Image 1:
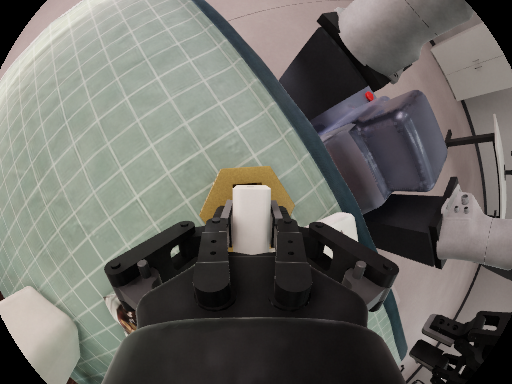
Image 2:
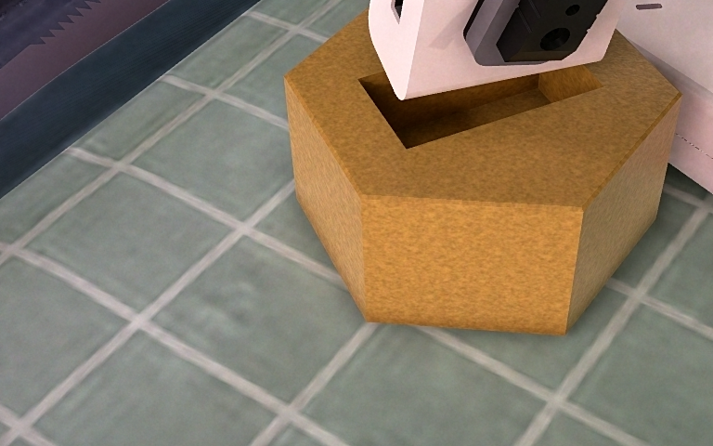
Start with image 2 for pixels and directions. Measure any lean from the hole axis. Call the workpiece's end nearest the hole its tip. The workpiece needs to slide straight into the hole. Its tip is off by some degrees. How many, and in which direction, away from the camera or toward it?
9 degrees, away from the camera.
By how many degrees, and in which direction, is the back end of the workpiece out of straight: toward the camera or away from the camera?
9°, toward the camera
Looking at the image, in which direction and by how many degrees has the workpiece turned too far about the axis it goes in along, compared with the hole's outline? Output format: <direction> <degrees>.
clockwise 4
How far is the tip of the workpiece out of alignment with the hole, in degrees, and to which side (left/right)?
8 degrees, left
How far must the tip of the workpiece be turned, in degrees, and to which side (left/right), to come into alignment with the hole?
8 degrees, right
